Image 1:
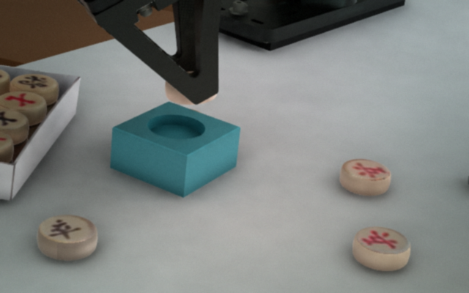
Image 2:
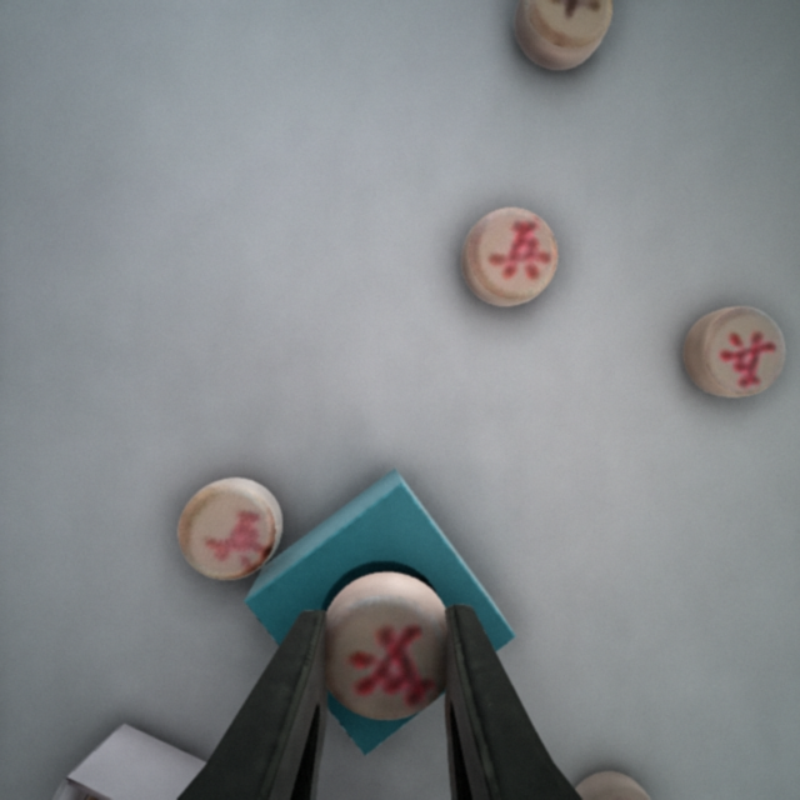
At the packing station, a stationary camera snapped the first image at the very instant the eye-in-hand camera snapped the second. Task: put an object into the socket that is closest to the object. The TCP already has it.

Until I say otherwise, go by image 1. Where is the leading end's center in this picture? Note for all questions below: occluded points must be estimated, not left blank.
[191, 96]
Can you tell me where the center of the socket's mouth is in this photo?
[176, 126]
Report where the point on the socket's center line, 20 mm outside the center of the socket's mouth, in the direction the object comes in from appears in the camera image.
[179, 90]
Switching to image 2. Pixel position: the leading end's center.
[387, 629]
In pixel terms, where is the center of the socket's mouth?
[381, 622]
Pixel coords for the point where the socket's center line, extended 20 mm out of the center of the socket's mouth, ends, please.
[386, 670]
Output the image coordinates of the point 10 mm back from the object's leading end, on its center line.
[386, 660]
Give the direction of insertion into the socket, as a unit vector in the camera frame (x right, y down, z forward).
[-0.08, -0.01, 1.00]
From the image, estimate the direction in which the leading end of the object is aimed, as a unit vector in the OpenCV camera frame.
[-0.01, -0.10, 0.99]
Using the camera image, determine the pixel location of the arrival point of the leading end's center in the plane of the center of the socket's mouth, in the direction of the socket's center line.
[383, 595]
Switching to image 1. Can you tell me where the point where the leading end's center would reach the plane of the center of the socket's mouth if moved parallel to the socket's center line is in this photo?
[188, 126]
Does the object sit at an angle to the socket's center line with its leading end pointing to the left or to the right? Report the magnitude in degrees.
Right, 6°
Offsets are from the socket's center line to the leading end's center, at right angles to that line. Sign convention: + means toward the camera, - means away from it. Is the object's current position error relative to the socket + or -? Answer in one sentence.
The error is -.
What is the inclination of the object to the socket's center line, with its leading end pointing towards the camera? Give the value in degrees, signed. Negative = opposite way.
+2
